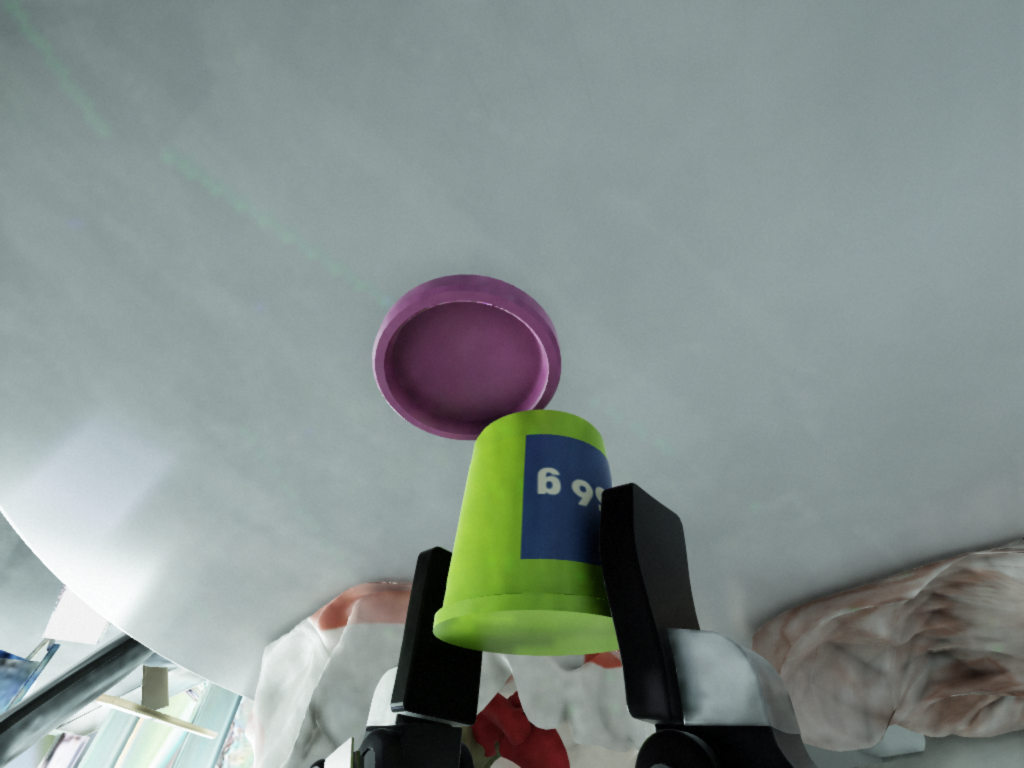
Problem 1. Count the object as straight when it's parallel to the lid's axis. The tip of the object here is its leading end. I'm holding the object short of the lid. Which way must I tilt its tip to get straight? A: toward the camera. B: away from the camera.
B

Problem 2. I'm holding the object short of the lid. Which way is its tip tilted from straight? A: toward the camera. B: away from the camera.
A

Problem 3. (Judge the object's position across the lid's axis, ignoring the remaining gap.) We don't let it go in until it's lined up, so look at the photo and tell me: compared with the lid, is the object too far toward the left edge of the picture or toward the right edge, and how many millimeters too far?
Toward the right edge, 20 mm

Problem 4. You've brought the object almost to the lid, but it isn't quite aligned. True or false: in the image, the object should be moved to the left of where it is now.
True

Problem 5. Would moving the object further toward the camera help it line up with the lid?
Yes
